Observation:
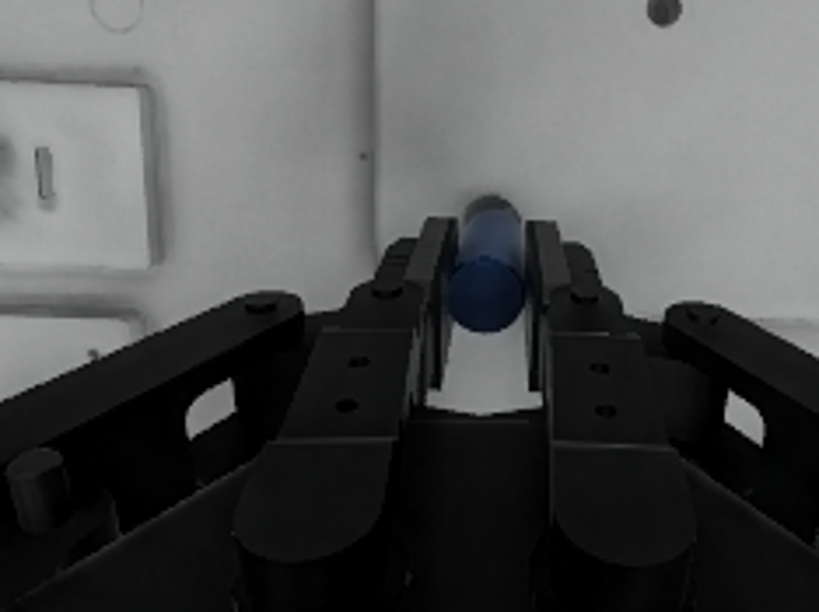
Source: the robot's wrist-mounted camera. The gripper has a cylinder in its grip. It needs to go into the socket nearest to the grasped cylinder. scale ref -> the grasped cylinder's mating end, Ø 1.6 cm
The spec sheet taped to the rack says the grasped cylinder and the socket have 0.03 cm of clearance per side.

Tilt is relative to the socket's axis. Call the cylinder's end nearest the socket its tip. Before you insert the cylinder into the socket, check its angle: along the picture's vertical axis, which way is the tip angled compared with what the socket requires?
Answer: Up

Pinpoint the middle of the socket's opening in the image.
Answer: x=490, y=226

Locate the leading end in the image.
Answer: x=494, y=238

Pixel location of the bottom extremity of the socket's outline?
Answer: x=490, y=256

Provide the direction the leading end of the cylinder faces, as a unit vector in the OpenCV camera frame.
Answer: [-0.01, -0.26, 0.97]

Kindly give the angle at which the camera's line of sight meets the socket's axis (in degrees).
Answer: 9°

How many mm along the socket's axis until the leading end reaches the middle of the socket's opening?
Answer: Unclear from nearly end-on: about 1 to 22 mm. A look from the side would settle it.

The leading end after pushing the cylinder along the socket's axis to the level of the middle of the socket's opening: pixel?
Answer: x=495, y=233

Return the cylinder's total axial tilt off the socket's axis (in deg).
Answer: 3°
